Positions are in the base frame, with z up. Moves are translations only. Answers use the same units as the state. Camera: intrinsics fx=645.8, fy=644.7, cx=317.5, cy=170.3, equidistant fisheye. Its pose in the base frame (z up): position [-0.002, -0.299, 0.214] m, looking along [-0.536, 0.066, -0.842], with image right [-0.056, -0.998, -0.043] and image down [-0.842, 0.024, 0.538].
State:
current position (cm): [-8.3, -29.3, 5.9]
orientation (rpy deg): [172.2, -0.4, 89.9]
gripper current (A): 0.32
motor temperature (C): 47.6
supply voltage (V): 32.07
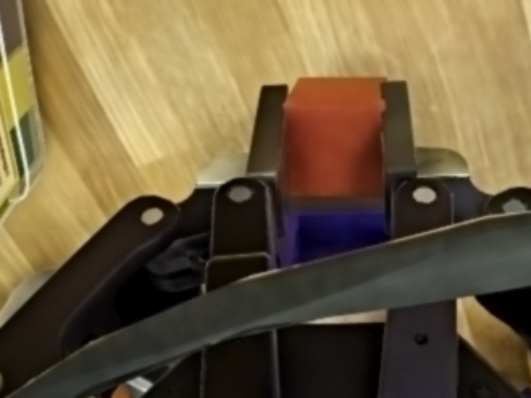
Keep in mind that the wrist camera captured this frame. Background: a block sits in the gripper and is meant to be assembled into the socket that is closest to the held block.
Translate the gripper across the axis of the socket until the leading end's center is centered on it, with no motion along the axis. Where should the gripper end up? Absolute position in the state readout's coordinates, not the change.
[-8.3, -29.3, 5.6]

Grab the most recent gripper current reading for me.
0.32 A
